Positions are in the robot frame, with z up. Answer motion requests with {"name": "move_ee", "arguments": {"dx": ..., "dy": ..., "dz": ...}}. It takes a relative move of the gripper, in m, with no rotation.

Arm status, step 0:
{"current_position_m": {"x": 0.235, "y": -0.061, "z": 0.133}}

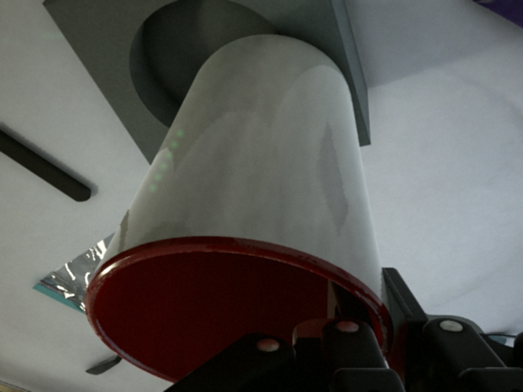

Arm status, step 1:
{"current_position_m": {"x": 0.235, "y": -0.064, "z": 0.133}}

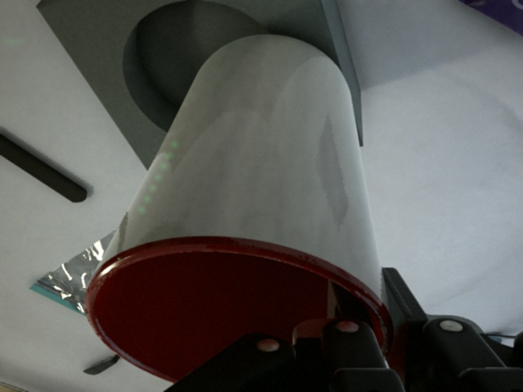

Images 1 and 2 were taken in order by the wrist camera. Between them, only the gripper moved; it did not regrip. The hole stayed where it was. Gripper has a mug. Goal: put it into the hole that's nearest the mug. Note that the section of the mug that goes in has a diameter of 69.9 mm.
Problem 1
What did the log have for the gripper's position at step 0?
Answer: {"x": 0.235, "y": -0.061, "z": 0.133}

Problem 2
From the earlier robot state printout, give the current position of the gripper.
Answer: {"x": 0.235, "y": -0.064, "z": 0.133}
